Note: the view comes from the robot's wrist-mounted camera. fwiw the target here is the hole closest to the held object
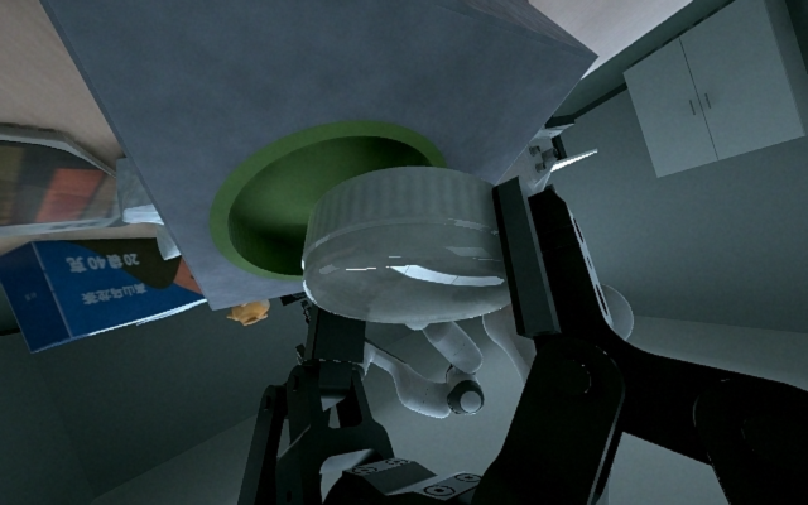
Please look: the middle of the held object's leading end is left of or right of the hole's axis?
Right

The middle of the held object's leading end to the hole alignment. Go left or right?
Left

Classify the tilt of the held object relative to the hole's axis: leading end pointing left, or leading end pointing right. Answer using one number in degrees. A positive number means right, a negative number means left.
22

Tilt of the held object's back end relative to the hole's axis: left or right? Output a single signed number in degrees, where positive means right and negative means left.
-22
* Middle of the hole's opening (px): (347,224)
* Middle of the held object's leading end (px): (412,236)
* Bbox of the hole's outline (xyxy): [227, 135, 438, 275]
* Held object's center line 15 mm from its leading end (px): (412,276)
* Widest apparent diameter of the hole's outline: 216 px
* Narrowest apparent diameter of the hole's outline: 130 px
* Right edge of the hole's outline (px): (438,185)
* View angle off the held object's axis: 60°
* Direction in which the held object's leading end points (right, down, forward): [-0.01, -0.89, 0.45]
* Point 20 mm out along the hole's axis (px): (364,270)
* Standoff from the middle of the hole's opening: 14.6 mm
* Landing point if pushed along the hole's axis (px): (396,206)
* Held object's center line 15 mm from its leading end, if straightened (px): (429,272)
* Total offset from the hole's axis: 19.9 mm
